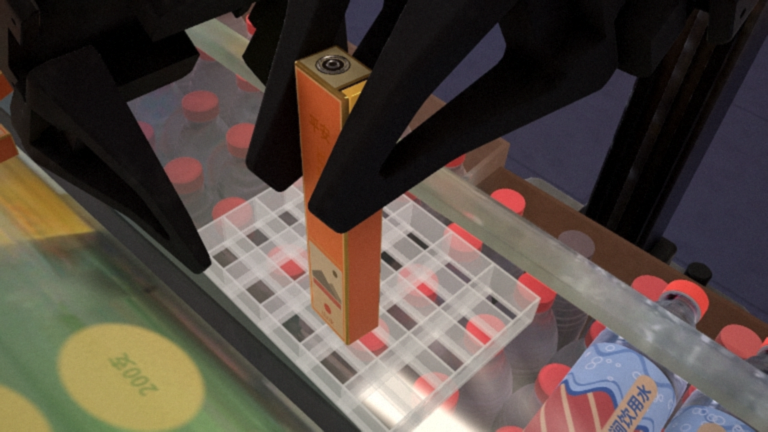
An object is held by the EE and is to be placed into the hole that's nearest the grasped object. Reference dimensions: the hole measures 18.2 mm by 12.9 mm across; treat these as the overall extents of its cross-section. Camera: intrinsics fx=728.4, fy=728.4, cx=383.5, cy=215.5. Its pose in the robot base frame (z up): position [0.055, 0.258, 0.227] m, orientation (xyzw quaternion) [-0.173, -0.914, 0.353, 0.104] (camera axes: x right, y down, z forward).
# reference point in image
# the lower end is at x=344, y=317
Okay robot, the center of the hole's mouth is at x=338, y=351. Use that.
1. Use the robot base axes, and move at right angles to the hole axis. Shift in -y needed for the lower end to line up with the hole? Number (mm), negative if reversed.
2.0

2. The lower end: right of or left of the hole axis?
right

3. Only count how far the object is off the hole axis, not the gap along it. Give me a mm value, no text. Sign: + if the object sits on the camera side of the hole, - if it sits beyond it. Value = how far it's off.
1.6

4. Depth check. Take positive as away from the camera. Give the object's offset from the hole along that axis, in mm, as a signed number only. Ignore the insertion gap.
-1.6

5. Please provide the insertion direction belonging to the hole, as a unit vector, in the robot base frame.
[0.00, 0.00, -1.00]

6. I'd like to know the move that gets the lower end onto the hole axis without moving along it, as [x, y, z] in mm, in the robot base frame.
[0.6, -2.0, 0.0]

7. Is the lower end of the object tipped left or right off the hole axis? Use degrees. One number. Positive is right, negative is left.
2

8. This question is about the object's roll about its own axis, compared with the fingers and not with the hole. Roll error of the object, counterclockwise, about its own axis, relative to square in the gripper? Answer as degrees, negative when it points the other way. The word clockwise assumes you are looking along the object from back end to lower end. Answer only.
-8

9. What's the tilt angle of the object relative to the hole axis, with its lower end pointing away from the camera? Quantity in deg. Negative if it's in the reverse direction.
-3

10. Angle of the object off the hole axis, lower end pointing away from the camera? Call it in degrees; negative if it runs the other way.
-3

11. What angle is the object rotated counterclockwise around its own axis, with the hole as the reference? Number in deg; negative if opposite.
-6

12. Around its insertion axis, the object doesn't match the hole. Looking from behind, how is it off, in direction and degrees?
Clockwise by 6°

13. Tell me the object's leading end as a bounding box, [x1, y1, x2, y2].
[310, 288, 379, 347]

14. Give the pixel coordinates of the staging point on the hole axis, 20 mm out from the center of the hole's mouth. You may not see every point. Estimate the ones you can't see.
x=340, y=312

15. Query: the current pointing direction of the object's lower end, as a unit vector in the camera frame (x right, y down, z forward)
[-0.03, 0.72, 0.70]

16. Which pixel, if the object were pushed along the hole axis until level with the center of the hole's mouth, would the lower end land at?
x=342, y=355

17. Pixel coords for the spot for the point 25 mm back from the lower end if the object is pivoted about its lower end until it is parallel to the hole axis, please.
x=347, y=260
